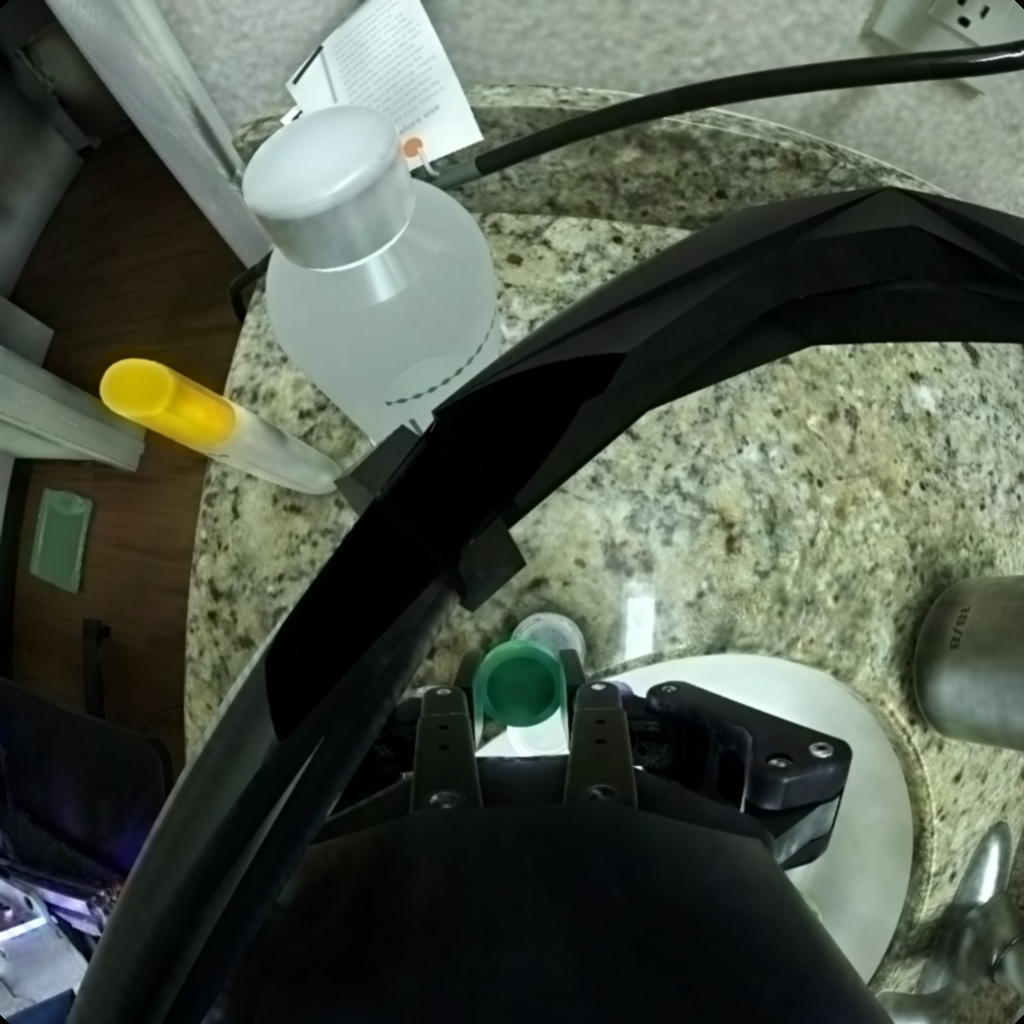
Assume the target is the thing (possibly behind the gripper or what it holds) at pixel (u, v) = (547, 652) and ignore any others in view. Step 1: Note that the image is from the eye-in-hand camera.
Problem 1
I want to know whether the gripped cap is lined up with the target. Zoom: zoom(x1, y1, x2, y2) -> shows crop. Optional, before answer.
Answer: zoom(440, 530, 660, 750)
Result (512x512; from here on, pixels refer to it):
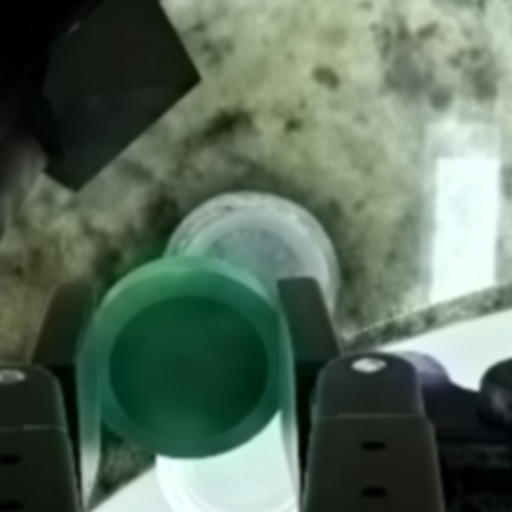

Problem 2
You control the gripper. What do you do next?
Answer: Swing the gripped cap's back end 11 degrees toward the top of the picture, pivoting on its leading end. Move the gripped cap 0.010 m to the right and 0.008 m toward the top of the picture. Then slide it straight on.

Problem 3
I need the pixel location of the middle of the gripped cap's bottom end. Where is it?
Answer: (187, 348)

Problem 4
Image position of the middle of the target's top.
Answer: (250, 284)

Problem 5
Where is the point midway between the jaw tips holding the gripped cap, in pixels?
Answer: (187, 347)

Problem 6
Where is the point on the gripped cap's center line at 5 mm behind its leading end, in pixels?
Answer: (188, 360)

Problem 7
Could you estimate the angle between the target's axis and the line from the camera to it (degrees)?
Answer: 7

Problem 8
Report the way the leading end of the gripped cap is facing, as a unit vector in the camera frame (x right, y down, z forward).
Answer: [0.01, -0.02, 1.00]

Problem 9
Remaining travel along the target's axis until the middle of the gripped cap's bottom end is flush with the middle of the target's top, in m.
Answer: Unclear from nearly end-on: roughly 0.011 to 0.032 m. A look from the side would settle it.

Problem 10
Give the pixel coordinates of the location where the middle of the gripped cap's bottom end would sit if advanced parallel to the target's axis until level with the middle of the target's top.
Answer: (189, 333)

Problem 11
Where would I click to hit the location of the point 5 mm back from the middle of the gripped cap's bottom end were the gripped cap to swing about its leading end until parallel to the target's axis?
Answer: (187, 353)
